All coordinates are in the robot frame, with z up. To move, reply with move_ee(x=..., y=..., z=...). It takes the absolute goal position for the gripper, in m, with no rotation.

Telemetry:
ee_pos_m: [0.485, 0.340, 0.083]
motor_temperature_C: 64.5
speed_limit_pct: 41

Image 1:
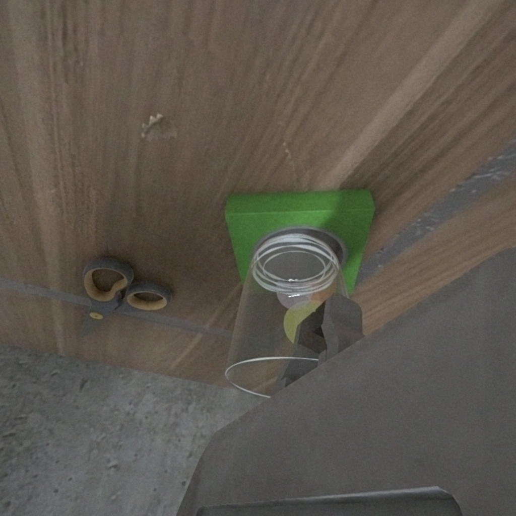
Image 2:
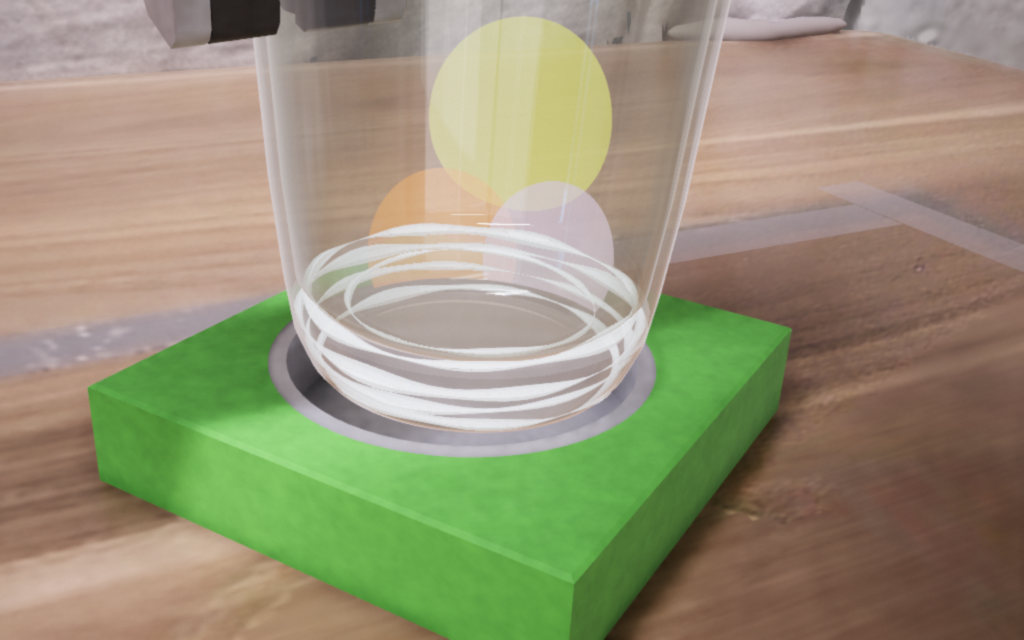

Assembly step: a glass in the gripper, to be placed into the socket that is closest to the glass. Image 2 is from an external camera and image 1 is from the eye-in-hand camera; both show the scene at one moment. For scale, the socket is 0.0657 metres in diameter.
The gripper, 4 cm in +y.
move_ee(x=0.485, y=0.380, z=0.083)
